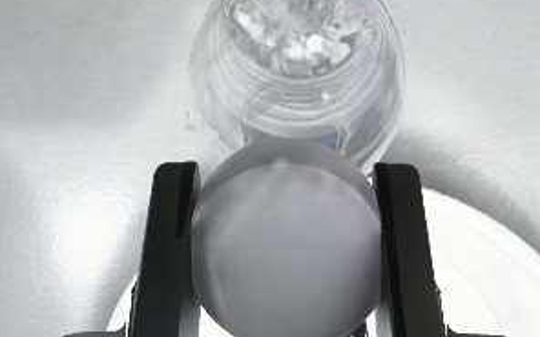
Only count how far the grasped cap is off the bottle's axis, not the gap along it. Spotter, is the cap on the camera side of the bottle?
Yes
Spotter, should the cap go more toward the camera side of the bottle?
No
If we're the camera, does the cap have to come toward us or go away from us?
away from us
